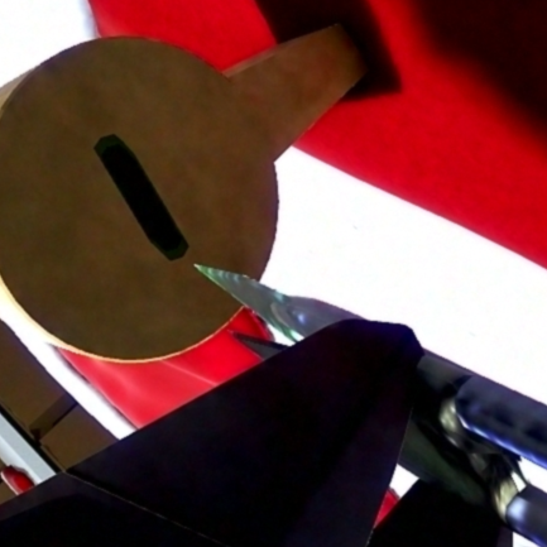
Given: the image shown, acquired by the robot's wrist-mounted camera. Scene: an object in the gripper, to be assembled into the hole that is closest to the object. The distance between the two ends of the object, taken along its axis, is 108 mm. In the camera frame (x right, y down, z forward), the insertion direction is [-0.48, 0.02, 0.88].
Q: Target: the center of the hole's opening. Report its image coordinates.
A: (142, 198)
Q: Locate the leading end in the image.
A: (210, 297)
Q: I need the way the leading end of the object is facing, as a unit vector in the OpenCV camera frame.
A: [-0.43, -0.15, 0.89]
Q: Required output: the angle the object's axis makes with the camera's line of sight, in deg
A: 29 degrees
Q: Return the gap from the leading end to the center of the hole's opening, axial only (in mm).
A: 8.4 mm
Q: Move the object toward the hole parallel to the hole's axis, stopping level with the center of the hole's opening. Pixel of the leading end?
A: (188, 294)
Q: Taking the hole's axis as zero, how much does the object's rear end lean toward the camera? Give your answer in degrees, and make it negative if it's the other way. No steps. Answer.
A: 2
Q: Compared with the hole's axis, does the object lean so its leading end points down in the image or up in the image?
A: Up
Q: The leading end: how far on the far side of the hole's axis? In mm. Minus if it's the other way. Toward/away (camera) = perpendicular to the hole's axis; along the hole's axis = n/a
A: 9.4
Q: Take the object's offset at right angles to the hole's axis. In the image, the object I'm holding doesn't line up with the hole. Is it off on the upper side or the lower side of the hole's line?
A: lower
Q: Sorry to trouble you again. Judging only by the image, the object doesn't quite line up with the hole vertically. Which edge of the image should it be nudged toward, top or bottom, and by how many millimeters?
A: Top, 16.6 mm
